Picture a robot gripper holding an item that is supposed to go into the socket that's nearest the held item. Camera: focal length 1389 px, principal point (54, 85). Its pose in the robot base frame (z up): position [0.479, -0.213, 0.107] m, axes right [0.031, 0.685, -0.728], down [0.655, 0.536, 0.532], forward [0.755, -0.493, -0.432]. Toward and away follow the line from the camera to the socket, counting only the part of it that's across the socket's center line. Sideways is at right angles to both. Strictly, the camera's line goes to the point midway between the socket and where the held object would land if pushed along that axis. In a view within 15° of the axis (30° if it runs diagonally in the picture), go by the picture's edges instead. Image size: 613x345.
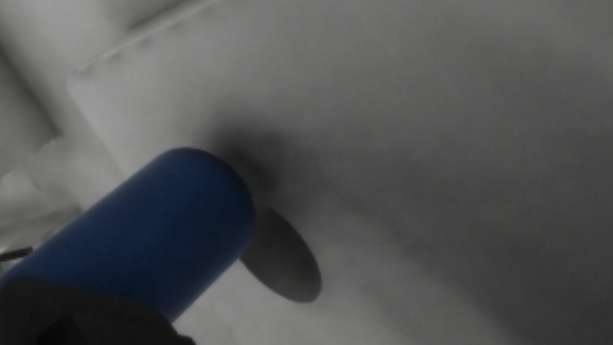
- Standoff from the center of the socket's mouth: 7.1 mm
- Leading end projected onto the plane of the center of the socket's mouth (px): (236, 174)
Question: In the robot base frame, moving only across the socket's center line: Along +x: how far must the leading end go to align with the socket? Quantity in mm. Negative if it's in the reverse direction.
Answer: 10.0
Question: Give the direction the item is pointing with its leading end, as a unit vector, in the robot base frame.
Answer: [0.41, -0.20, -0.89]
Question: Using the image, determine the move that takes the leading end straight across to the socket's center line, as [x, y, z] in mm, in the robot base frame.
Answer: [10.0, 6.6, 0.0]
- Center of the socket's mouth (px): (269, 249)
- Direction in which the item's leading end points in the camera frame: [0.52, -0.31, 0.80]
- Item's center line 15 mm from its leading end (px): (141, 255)
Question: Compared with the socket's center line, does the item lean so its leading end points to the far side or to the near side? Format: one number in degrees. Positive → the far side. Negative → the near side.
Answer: 27.3
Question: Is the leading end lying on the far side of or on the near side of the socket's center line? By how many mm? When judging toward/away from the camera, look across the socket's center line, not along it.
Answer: 6.6 mm to the near side
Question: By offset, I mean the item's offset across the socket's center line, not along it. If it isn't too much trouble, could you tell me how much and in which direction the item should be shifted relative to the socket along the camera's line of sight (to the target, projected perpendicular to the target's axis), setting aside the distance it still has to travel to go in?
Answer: 6.6 mm away from the camera
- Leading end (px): (197, 206)
